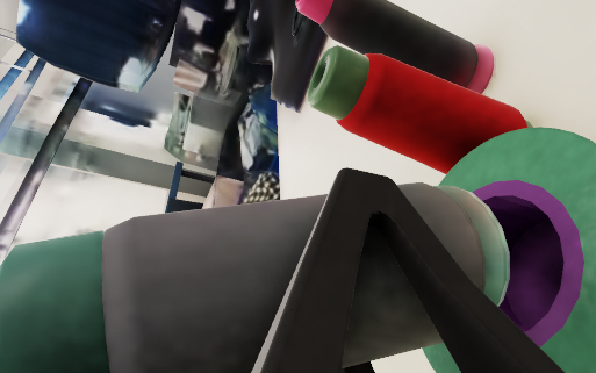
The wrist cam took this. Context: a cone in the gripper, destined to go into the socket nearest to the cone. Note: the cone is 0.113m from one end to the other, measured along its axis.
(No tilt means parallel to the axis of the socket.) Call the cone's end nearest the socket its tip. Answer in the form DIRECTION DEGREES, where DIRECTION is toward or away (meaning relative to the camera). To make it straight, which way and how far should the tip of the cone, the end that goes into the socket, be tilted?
toward 3
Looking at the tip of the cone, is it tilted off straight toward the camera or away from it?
Away
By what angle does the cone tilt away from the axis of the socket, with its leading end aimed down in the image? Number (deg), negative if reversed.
-15
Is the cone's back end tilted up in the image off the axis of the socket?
no
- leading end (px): (448, 255)
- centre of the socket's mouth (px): (492, 264)
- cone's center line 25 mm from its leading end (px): (388, 264)
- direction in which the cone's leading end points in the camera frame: [0.87, -0.07, 0.49]
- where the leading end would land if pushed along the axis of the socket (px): (491, 264)
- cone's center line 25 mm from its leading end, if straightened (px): (388, 242)
